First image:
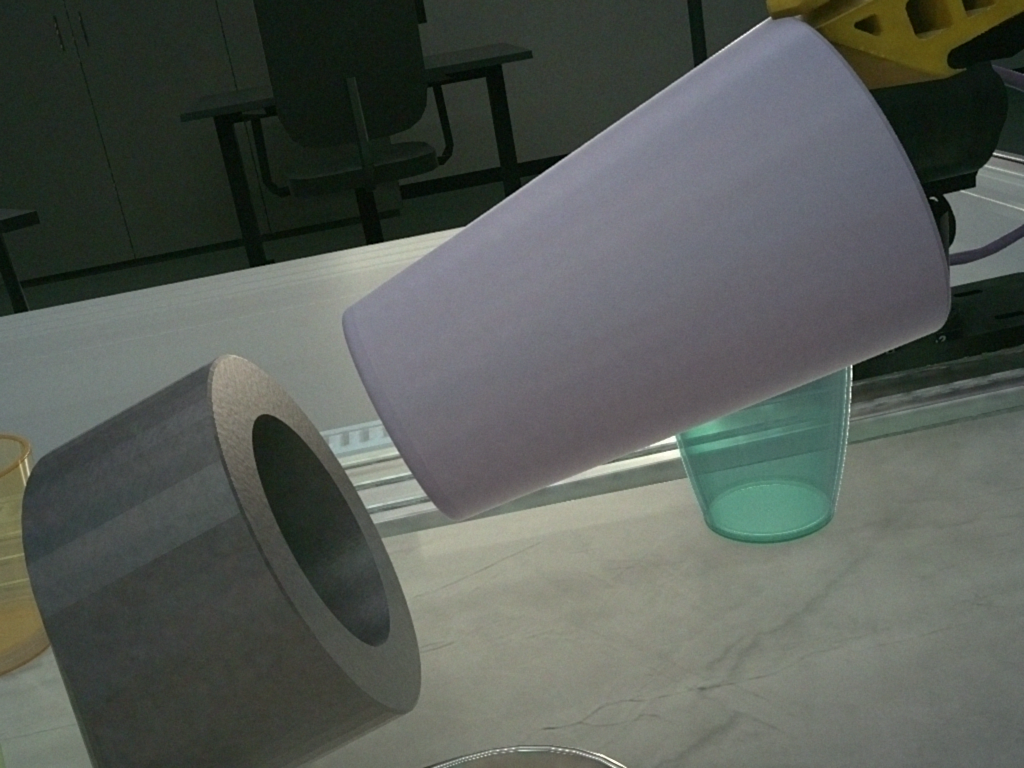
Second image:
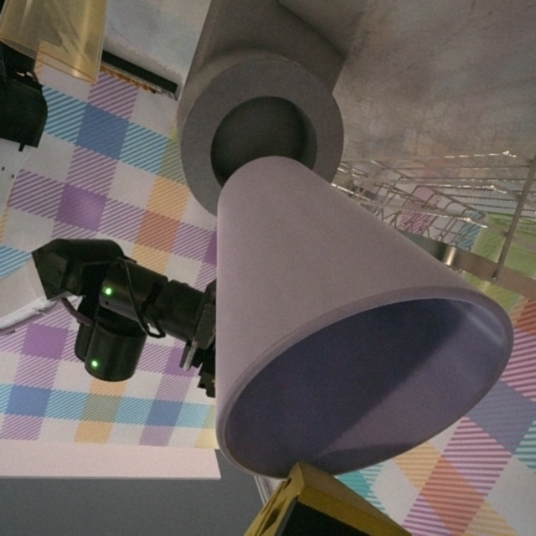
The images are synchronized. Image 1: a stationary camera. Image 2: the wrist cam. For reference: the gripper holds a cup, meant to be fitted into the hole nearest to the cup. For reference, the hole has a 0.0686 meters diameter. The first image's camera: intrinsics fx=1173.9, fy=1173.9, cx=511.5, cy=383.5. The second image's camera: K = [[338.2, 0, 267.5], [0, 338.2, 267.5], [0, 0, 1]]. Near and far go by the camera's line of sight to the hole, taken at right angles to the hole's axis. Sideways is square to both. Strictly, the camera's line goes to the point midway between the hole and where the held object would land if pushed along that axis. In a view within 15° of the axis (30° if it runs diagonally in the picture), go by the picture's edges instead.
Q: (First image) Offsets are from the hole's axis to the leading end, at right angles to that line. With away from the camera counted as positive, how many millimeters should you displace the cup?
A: 10 mm
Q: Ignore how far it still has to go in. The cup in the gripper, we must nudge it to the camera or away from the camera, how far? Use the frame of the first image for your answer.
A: Away from the camera, 10 mm.
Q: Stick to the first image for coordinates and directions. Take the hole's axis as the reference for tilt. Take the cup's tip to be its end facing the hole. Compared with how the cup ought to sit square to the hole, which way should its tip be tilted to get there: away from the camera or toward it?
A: Away from the camera
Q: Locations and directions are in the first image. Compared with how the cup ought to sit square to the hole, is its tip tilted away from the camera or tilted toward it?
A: Toward it
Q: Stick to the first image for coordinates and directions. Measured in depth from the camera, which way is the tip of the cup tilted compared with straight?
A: Toward the camera
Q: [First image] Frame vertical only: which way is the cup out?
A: Toward the top
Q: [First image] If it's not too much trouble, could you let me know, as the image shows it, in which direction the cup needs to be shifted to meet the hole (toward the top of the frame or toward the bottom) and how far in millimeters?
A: Toward the bottom of the frame, 16 mm
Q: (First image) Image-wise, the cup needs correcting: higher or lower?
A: Lower
